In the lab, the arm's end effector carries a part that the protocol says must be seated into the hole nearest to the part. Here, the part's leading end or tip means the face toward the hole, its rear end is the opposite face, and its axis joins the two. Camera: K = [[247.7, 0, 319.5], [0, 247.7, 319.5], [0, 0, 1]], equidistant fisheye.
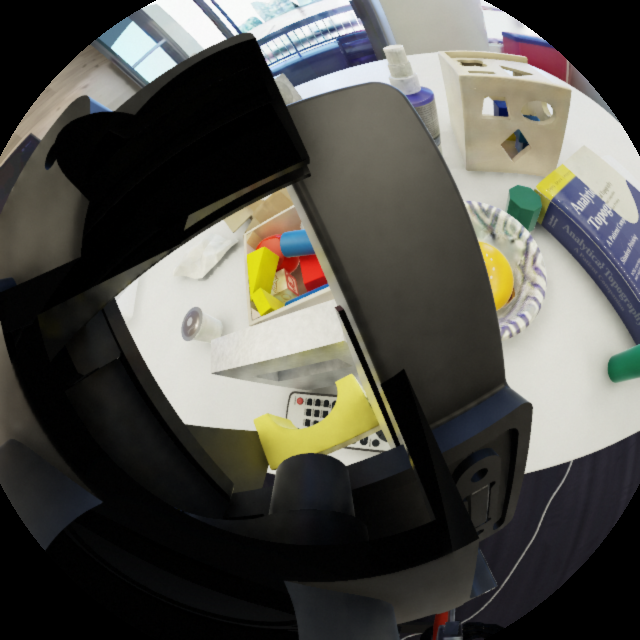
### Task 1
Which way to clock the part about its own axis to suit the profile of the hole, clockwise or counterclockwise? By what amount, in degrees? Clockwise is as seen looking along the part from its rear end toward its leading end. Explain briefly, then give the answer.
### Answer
Across its leading end, its midline runs from (266, 422) to (356, 379)
Matched to the hole, that would run from (270, 422) to (354, 377)
So it's rolled about 8° clockwise
Final answer: Counterclockwise, 8°
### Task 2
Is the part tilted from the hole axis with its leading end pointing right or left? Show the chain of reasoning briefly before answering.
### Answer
Leading end at (309, 402)
20 mm back along its center line: (322, 435)
If it were straight, that would be at (313, 437)
The difference has a component of 8.8 px right
At about 1.86 px/mm, that's 8.8 / 1.86 = 4.7 mm
Its rear end leans asin(4.7 / 20) = 14° that way, so its leading end points left
Final answer: Left
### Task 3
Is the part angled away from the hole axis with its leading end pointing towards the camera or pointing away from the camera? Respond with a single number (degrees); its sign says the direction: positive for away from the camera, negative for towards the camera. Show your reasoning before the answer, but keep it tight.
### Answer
If it were straight, the part would be seen about 86° from end-on
It's seen about 73° from end-on
Its rear end leans 86 - 73 = 13° towards the camera, so its leading end points away from the camera
Final answer: 13
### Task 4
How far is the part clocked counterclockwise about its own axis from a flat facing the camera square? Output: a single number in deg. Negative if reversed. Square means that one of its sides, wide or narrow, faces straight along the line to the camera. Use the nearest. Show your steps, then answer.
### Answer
Across its leading end, its midline runs from (266, 422) to (356, 379)
Square to the camera, that would run from (260, 420) to (357, 383)
So it's rolled about 15° counterclockwise
Final answer: 15
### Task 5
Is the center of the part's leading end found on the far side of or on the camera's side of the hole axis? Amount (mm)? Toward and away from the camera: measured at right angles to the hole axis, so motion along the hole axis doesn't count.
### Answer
Unclear from this view: probably between 33.0 mm to the camera's side and 18.0 mm to the camera's side. I'd look again from closer, or from another side.
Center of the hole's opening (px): (302, 371)
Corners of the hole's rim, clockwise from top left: (252, 376), (336, 358), (353, 365), (278, 381)
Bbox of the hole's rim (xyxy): [252, 358, 353, 381]
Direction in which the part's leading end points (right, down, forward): [-0.36, -0.75, 0.56]
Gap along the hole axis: 23.1 mm
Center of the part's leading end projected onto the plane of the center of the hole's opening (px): (304, 363)
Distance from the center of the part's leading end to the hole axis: 24.6 mm
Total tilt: 19°
